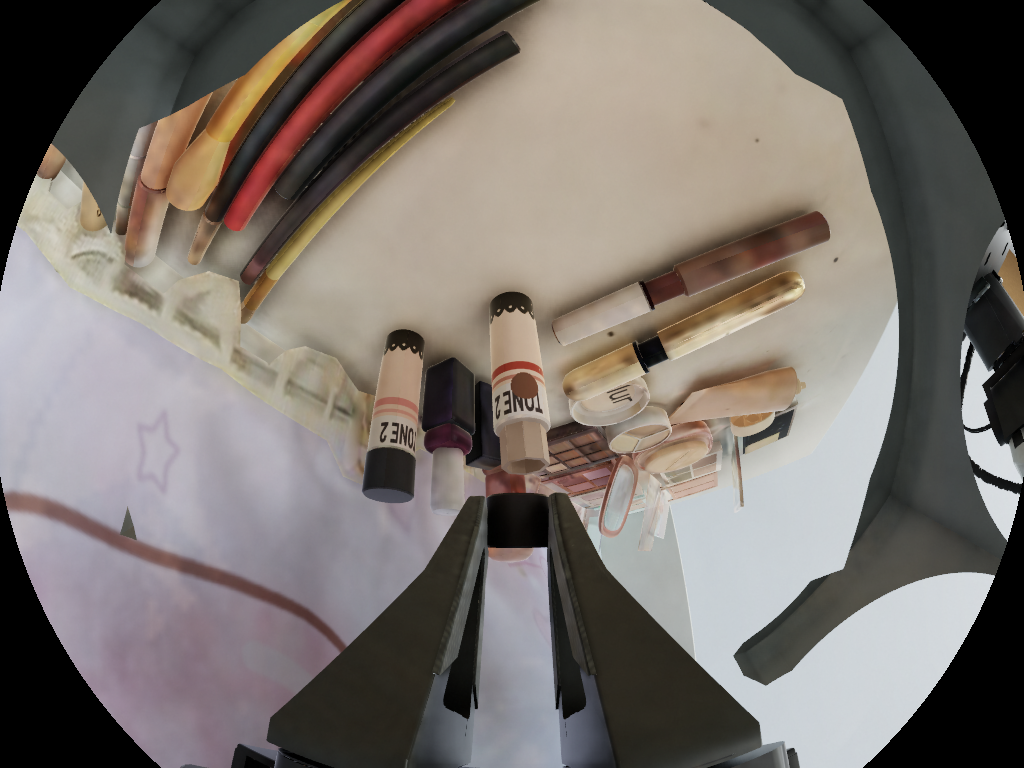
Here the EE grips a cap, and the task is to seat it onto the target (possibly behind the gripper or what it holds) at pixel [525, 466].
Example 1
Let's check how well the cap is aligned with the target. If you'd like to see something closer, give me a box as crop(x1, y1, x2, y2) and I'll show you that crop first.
crop(440, 430, 580, 570)
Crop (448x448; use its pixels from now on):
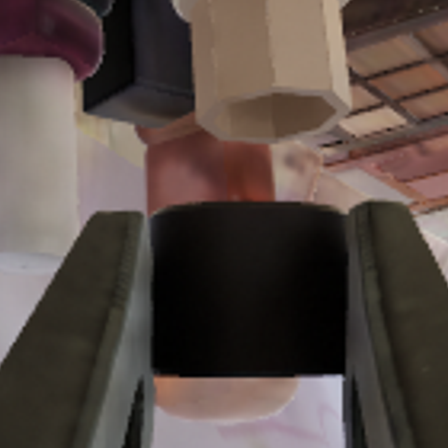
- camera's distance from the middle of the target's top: 11.4 cm
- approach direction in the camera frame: [-0.07, -0.82, 0.57]
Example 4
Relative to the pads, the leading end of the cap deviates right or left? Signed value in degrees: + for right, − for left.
0
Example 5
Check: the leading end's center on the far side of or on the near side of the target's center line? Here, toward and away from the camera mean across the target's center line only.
far side
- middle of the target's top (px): (274, 117)
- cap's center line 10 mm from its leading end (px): (249, 315)
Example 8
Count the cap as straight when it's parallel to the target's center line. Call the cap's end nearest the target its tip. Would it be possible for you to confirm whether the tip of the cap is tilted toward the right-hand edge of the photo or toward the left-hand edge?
It is tilted toward the right-hand edge.
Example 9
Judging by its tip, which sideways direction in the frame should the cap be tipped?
Left
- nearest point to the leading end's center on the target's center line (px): (282, 203)
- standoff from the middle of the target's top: 9.0 mm
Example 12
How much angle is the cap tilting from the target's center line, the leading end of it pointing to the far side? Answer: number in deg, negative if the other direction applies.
-9
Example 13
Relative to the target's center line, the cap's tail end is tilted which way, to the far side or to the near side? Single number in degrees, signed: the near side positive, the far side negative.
-9
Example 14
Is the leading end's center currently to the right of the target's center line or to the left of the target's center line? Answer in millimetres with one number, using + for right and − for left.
-3.2
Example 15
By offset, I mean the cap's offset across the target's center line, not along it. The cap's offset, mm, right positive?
-3.2 mm
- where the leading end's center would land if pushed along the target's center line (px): (242, 129)
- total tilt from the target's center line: 10 degrees
